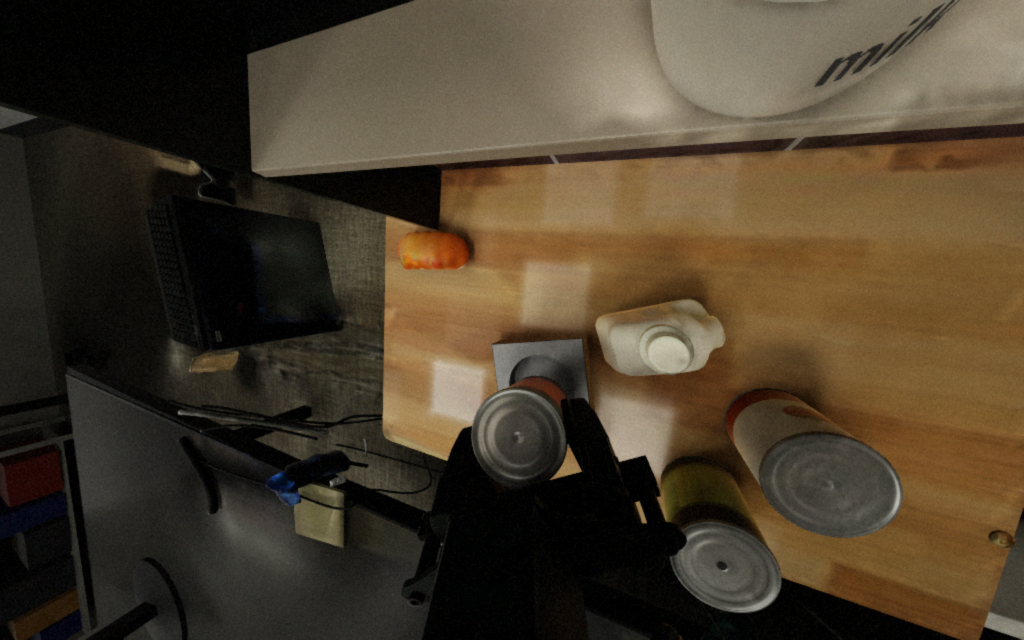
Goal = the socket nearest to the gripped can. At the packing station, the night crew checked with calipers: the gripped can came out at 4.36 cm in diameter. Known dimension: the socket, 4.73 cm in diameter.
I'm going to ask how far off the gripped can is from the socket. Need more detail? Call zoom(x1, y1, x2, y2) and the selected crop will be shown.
zoom(400, 300, 620, 520)
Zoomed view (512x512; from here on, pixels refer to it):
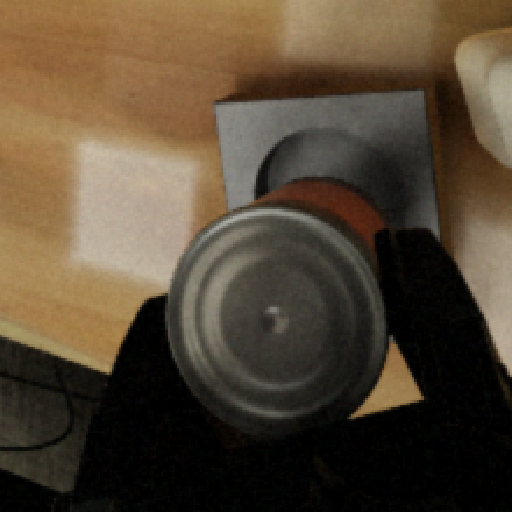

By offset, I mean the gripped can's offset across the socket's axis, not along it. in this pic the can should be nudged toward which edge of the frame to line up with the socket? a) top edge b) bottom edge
a

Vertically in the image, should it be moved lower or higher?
Higher

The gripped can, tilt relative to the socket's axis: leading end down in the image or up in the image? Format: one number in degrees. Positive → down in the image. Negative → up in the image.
10.9

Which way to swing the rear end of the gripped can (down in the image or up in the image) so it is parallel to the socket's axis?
down

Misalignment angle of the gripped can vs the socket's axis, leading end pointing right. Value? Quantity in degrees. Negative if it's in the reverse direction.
-8.5

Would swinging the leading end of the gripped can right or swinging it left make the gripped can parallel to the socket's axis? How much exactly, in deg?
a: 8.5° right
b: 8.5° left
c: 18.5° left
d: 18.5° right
a

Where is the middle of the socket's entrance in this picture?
[327, 204]

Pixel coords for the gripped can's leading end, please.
[320, 256]

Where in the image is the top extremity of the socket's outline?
[327, 127]

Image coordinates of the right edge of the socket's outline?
[406, 215]

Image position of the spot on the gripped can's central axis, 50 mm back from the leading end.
[284, 305]

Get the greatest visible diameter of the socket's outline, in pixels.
162 px

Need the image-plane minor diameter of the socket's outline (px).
143 px

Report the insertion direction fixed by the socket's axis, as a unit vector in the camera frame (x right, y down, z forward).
[0.38, -0.10, 0.92]

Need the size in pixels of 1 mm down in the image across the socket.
3.2

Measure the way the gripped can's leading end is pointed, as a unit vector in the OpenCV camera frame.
[0.23, 0.09, 0.97]

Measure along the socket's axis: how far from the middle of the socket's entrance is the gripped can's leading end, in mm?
19.9 mm

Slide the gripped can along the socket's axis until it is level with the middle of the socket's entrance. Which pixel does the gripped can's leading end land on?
[340, 231]
